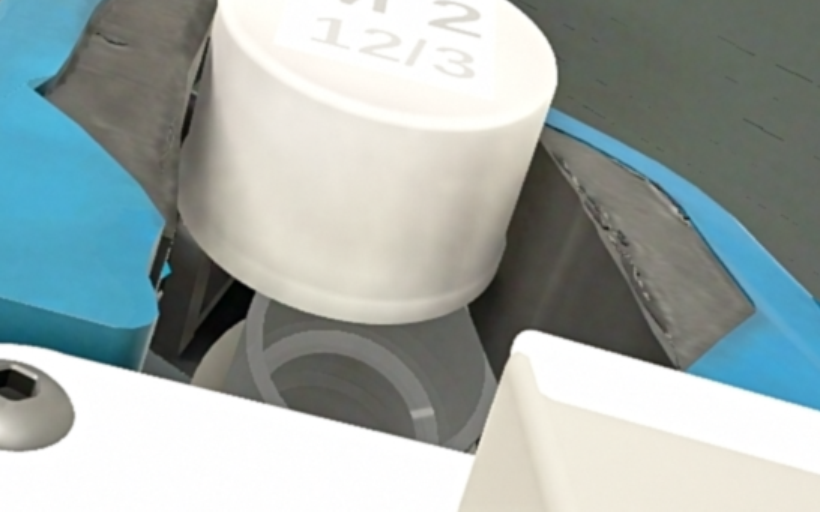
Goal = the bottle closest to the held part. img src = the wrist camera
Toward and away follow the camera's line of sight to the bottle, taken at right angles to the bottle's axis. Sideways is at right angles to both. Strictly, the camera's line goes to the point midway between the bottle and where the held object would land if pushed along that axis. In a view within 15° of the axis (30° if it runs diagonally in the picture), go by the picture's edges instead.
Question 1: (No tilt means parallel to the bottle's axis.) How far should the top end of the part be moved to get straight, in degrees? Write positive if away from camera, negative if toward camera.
-17°
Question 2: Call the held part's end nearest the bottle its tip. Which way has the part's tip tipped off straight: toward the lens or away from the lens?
Toward the lens, by 17°.
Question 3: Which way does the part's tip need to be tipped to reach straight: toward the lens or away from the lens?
Away from the lens, by 17°.
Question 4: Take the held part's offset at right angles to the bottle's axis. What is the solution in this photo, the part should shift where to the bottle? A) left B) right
B
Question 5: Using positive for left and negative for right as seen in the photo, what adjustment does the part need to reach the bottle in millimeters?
-11 mm
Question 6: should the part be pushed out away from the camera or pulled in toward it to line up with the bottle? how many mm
pulled in toward the camera, 3 mm
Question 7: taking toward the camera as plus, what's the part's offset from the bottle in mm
-3 mm
